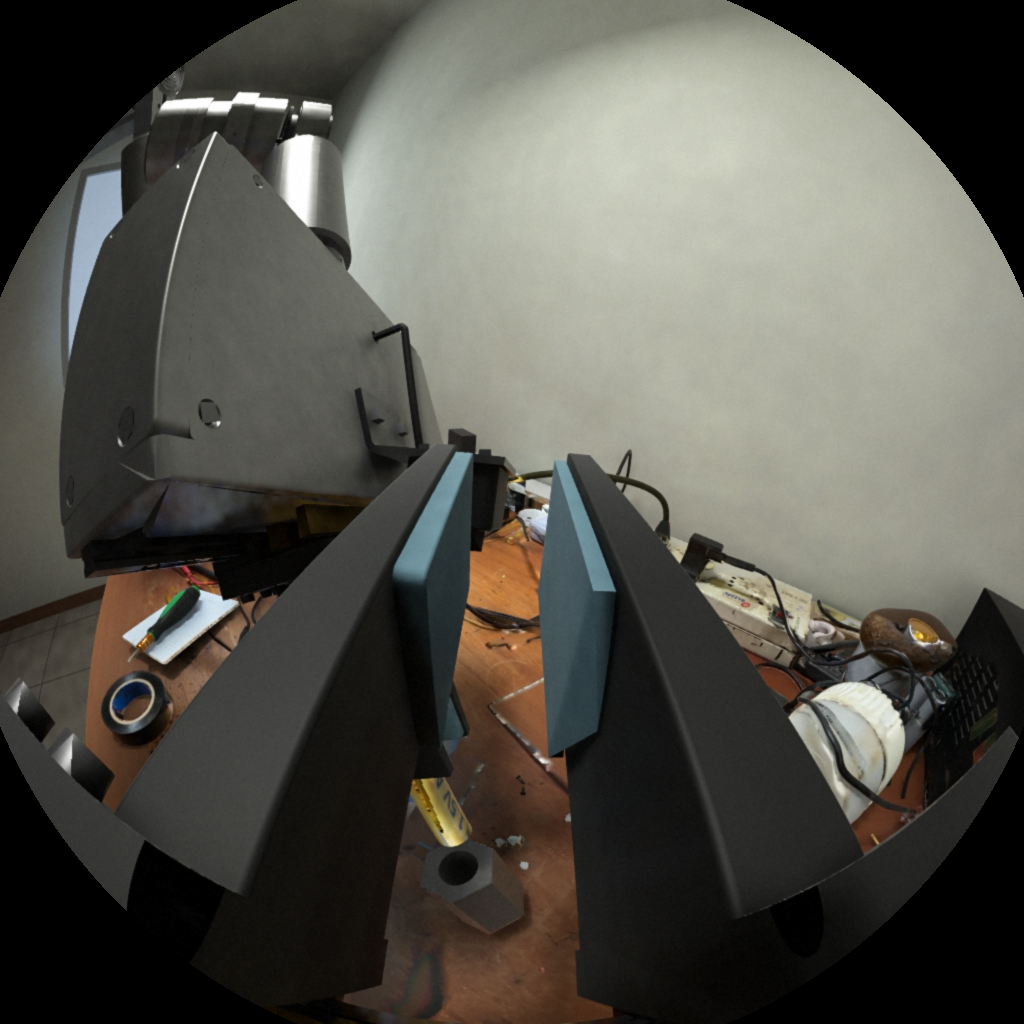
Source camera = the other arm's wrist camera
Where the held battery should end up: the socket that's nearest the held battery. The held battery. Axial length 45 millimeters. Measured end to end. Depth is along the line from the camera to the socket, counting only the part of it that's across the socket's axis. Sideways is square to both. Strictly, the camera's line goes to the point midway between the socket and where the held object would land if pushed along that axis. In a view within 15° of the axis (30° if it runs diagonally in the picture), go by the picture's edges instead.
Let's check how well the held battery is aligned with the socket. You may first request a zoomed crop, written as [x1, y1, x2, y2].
[400, 770, 560, 930]
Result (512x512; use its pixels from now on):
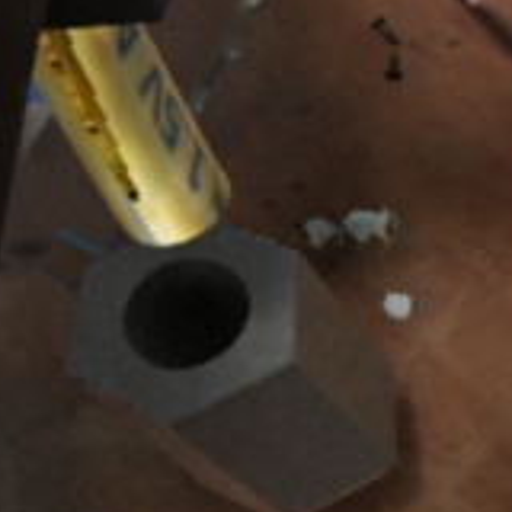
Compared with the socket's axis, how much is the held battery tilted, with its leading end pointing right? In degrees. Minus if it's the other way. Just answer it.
-6.2
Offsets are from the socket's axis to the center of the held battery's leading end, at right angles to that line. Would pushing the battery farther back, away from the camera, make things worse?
No
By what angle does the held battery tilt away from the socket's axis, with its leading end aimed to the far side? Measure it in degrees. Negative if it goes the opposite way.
-9.0
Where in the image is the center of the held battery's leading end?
x=173, y=206
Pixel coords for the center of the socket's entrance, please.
x=182, y=313
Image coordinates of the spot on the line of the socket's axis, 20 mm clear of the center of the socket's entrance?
x=118, y=244
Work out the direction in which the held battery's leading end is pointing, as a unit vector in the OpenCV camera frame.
[0.31, 0.95, -0.03]
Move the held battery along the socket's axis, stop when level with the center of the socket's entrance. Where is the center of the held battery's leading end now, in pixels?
x=259, y=308
